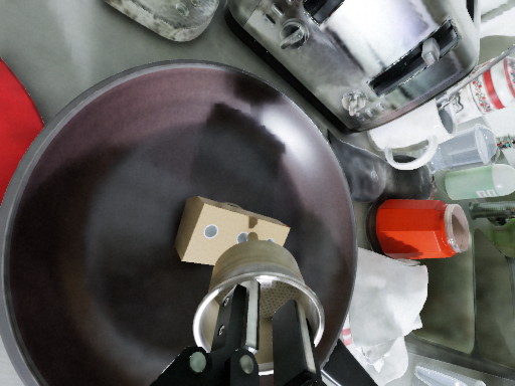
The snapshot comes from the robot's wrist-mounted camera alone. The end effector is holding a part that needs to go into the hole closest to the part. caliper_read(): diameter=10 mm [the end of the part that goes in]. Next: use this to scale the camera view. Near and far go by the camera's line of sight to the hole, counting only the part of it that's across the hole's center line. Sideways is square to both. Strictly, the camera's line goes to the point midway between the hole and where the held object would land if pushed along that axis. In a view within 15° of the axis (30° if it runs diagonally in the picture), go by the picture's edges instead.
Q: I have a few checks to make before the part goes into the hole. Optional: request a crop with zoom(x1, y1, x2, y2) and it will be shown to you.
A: zoom(210, 200, 320, 310)
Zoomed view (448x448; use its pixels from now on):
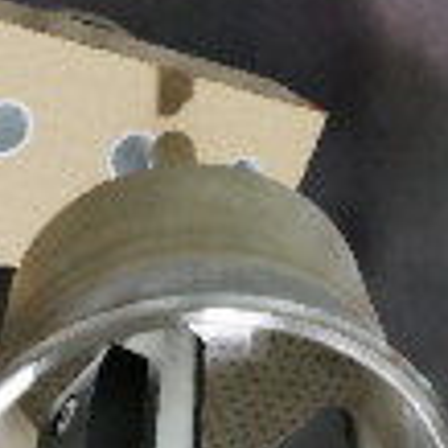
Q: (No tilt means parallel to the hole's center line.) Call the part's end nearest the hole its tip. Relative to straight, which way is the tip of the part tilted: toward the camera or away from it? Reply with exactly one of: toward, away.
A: away
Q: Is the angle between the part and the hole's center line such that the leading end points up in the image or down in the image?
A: up
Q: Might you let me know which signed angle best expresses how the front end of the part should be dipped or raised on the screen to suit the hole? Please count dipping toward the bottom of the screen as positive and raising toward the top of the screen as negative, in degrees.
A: +21°
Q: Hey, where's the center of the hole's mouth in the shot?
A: x=133, y=156
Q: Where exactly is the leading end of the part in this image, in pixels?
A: x=173, y=150
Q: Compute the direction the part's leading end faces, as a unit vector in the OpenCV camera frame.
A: [-0.06, -0.31, 0.95]
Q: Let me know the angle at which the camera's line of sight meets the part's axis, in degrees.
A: 29 degrees
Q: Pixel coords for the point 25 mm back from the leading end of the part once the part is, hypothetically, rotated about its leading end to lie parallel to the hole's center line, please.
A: x=234, y=200
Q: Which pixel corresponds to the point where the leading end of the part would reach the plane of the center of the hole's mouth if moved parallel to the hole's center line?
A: x=155, y=135
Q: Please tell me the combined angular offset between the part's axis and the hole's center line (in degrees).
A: 27 degrees
